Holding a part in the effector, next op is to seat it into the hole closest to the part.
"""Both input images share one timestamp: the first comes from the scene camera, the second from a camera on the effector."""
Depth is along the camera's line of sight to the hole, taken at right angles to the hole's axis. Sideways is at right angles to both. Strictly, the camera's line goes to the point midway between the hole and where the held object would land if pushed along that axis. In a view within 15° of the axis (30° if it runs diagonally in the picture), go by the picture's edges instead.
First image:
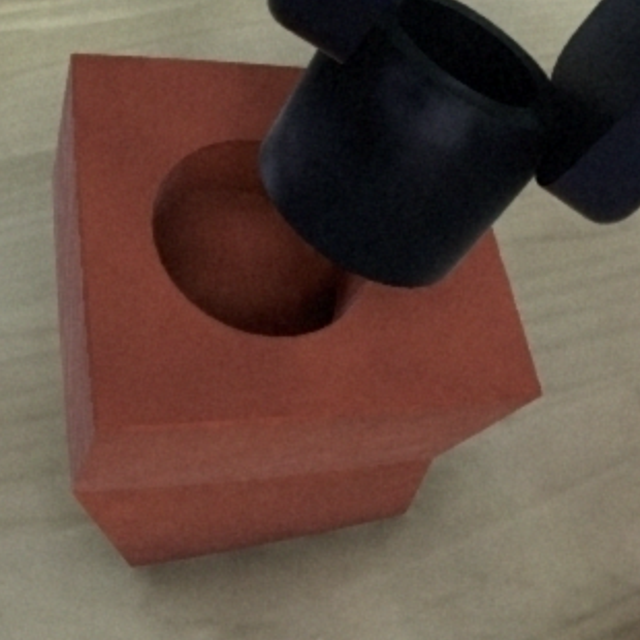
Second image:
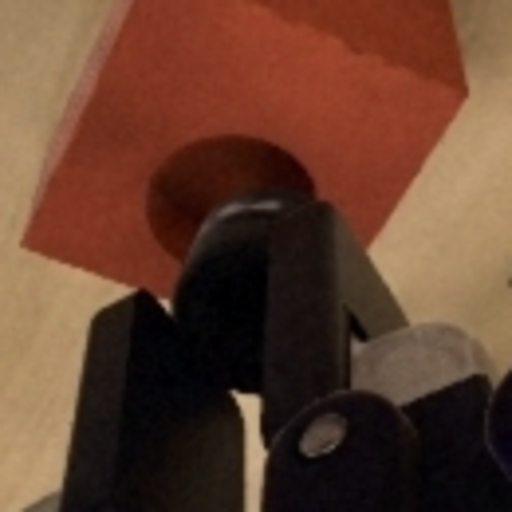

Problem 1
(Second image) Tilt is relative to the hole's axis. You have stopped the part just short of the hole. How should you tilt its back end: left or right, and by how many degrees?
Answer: Right, 6°

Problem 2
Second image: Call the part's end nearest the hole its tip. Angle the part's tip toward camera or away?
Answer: toward

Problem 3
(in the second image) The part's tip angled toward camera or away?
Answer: away

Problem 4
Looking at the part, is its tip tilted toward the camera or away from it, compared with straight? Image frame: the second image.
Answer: away

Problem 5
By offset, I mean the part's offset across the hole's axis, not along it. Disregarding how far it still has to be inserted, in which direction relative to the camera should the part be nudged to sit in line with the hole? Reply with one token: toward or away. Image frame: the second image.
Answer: away

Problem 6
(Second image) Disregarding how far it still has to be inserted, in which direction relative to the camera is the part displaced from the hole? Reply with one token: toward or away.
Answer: toward

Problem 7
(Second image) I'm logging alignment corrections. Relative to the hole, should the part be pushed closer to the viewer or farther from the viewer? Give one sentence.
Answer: It should be pushed farther from the viewer.

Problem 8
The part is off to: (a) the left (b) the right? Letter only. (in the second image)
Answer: b

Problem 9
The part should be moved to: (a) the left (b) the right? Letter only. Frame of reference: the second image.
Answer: a

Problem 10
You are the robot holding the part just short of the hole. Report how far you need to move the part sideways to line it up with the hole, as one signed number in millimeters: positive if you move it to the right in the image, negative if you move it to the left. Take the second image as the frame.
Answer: -6 mm
